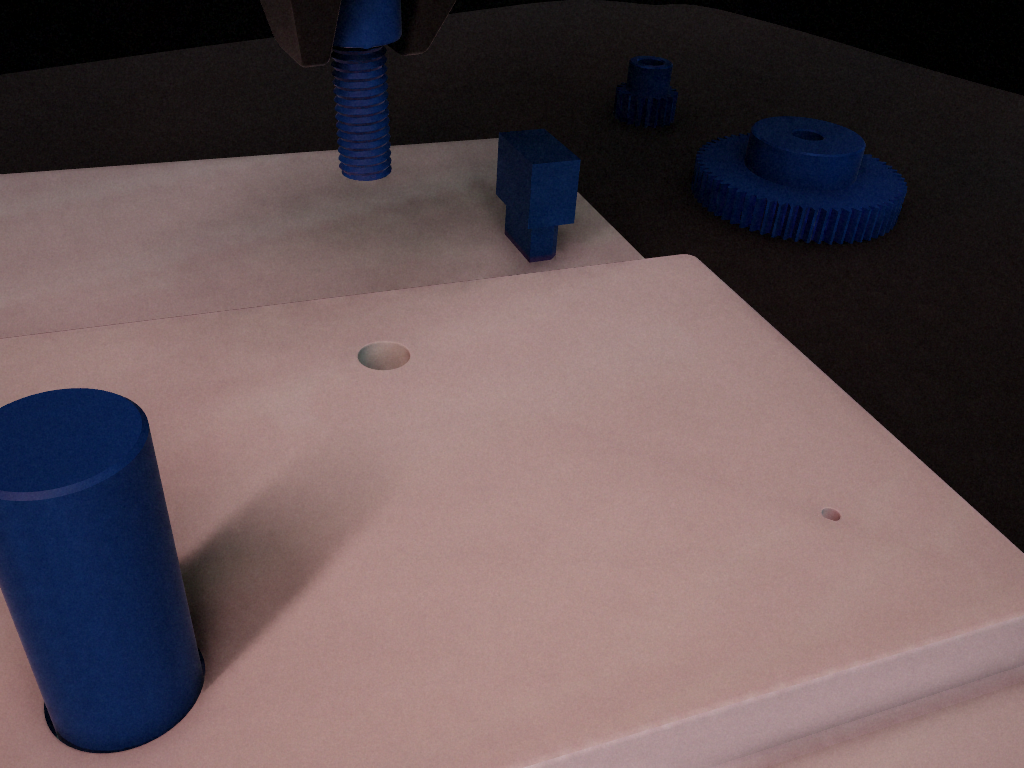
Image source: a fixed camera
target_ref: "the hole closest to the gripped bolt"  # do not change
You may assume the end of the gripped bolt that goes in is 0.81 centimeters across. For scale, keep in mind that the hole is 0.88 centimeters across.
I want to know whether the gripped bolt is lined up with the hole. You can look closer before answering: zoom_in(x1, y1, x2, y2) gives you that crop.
zoom_in(130, 0, 620, 490)
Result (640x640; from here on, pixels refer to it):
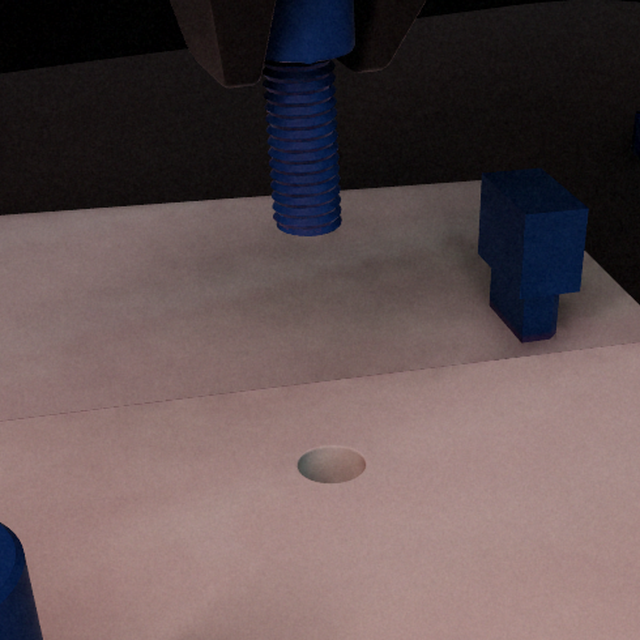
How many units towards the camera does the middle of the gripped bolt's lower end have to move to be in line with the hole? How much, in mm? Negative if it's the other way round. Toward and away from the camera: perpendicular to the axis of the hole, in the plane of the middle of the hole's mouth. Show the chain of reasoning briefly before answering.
Leading end at (307, 222), hole at (331, 463)
Gap along the axis ≈ 33.6 mm
Pushed straight in, it lands at (316, 457)
Its miss has a component of 6.5 px further from the camera
Scale that way ≈ 4.02 px/mm
Offset = 6.5 / 4.02 = 1.6 mm
So: 1.6
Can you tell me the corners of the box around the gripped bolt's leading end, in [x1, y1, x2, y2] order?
[273, 210, 341, 236]
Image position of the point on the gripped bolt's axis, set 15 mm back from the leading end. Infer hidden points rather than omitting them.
(300, 96)
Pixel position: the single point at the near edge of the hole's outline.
(332, 482)
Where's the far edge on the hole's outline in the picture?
(330, 445)
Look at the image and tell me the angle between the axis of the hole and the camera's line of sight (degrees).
57
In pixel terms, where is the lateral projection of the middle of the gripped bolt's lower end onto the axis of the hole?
(324, 228)
